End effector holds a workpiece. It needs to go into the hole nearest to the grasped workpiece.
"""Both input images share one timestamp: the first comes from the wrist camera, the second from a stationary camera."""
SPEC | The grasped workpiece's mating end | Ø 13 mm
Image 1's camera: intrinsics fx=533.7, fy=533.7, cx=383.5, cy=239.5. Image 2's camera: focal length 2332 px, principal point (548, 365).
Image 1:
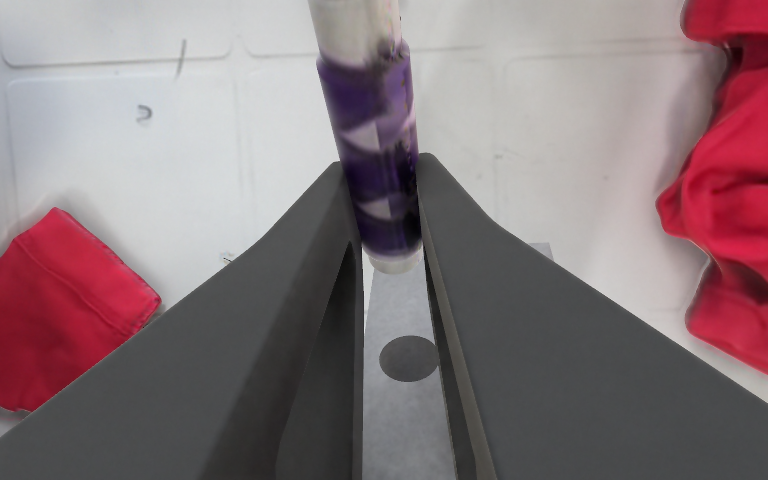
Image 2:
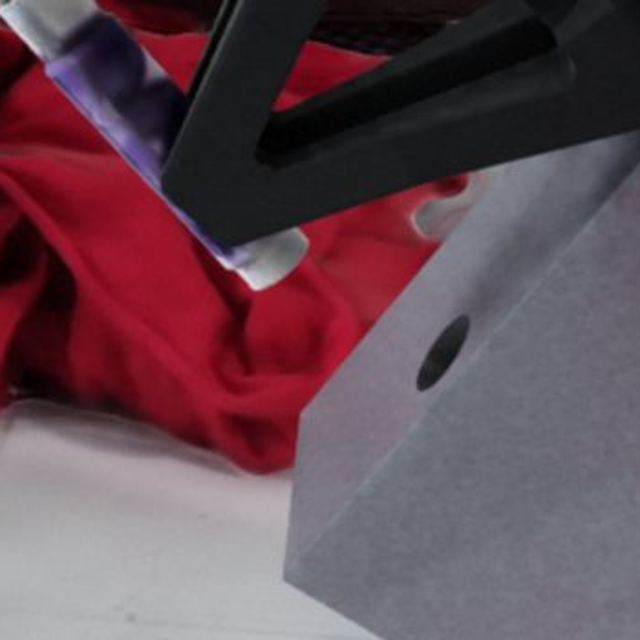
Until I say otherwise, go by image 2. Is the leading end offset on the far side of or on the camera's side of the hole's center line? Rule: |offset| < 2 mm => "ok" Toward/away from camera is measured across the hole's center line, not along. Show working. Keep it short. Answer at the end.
Image 2: leading end at (280, 264), hole at (443, 352)
Image 1: leading end at (395, 252), hole at (409, 357)
Let g be the gap along the axis, d the offset away from image 2's camera, and s the offset downward in image 2
s ≈ 2.1 mm
In image 2 it looks 28.0 mm out along the axis: 0.96 g + 0.3 d = 28.0
In image 1 it looks -0.4 mm across the axis (right is positive): 0.95 d - 0.3 s = -0.4
Solving: g = 29.1 mm, d = 0.2 mm
=> ok
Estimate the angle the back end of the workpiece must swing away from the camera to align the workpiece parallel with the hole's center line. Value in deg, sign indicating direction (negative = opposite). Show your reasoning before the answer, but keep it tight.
If it were straight, the workpiece would be seen about 77° from end-on
It's seen about 71° from end-on
Its back end leans 77 - 71 = 6° towards the camera, so its leading end points away from the camera
=> 6
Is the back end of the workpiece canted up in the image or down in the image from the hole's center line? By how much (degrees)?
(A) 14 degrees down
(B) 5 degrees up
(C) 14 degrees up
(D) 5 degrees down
C
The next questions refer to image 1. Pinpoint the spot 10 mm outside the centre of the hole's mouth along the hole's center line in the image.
(405, 327)
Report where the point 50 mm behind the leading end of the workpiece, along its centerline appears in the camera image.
(357, 23)
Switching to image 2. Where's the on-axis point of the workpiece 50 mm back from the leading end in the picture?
(56, 18)
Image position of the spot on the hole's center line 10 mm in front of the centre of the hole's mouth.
(391, 319)
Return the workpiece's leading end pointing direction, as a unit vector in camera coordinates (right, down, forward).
[0.59, 0.69, 0.42]
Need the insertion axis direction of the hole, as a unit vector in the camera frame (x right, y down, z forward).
[0.79, 0.52, 0.33]
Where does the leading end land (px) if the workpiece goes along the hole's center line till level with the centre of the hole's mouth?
(435, 364)
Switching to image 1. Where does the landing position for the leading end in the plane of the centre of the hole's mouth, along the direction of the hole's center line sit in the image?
(406, 350)
